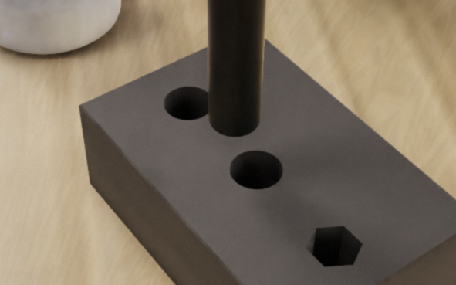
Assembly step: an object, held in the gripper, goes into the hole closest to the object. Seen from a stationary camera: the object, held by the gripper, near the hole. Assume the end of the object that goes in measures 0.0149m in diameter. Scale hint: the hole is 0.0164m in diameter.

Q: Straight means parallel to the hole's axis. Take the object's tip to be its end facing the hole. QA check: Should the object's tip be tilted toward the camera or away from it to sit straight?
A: The tip should be tilted 3° toward the camera.

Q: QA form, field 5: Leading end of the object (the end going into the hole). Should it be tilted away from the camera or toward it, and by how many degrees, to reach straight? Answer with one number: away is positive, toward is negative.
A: -3°

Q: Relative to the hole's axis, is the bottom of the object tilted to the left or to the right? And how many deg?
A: 0°

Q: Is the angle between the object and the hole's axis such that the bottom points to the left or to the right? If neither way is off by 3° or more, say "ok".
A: ok

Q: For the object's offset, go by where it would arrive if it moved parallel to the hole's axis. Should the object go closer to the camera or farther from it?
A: Farther

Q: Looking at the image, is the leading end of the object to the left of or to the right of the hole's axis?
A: Left

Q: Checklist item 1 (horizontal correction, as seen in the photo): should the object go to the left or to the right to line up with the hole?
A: Right

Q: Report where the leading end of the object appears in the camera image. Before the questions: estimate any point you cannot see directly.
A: x=234, y=119

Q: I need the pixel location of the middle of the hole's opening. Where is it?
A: x=256, y=169

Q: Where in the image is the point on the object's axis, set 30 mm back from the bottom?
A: x=235, y=40

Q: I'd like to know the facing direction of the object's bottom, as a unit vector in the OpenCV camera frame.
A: [0.01, 0.64, 0.77]

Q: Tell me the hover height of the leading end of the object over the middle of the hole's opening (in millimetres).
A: 22.9 mm

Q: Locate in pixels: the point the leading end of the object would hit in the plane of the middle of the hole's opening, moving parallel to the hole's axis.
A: x=233, y=173

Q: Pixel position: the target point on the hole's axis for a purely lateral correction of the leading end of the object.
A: x=258, y=115

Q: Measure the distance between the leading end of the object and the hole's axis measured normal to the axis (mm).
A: 7.3 mm
